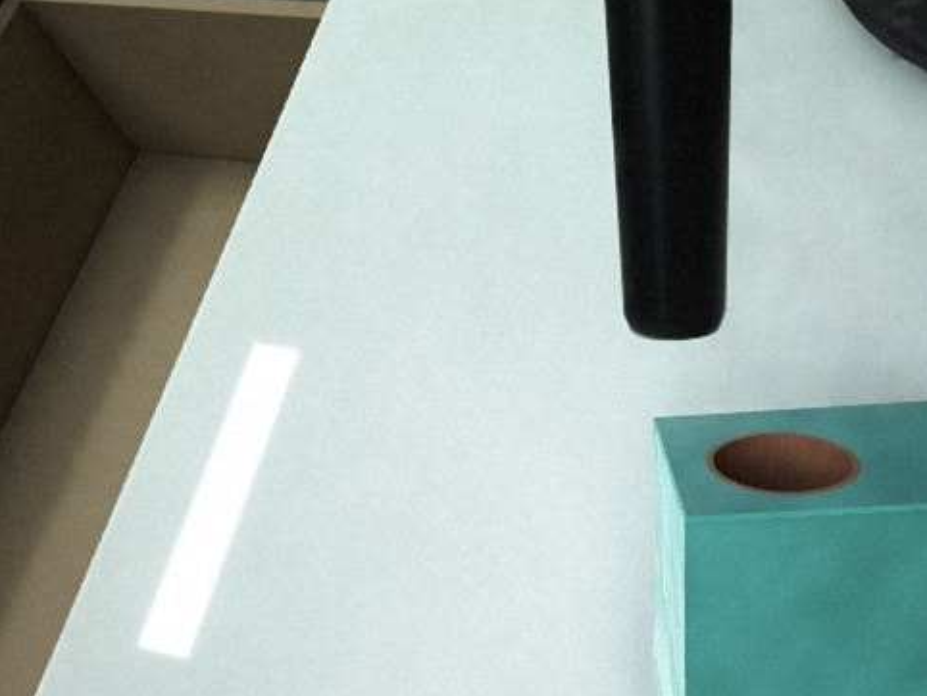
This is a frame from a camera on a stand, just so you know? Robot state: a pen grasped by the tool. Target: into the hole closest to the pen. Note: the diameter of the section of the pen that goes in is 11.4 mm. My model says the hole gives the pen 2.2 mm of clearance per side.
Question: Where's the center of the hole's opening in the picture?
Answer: (781, 461)

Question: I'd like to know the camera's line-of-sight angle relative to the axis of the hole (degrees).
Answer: 65°

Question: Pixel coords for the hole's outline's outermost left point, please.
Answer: (712, 459)

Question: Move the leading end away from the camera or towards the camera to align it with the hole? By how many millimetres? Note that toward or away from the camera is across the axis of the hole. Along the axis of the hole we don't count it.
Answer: Away, 4.7 mm

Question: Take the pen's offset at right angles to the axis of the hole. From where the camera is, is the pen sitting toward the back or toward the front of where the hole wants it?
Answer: front

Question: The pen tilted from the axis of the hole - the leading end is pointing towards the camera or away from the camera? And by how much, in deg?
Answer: Towards, 1°

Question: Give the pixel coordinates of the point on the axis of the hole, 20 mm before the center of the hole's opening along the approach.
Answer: (788, 296)

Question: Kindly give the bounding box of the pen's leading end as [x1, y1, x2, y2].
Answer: [629, 325, 721, 350]

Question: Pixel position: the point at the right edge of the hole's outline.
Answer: (853, 463)

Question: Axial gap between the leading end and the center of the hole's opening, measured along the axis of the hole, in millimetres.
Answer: 16.8 mm

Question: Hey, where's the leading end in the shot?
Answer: (675, 337)

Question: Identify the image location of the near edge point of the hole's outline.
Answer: (784, 491)

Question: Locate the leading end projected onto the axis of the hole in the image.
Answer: (787, 324)

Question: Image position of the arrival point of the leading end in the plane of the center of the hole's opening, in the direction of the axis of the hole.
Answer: (676, 475)

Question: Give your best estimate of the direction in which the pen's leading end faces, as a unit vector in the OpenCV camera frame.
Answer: [0.09, 0.93, 0.36]

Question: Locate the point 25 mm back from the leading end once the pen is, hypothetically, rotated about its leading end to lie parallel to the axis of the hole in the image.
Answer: (672, 93)

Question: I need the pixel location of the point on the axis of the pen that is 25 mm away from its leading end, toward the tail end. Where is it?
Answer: (669, 94)
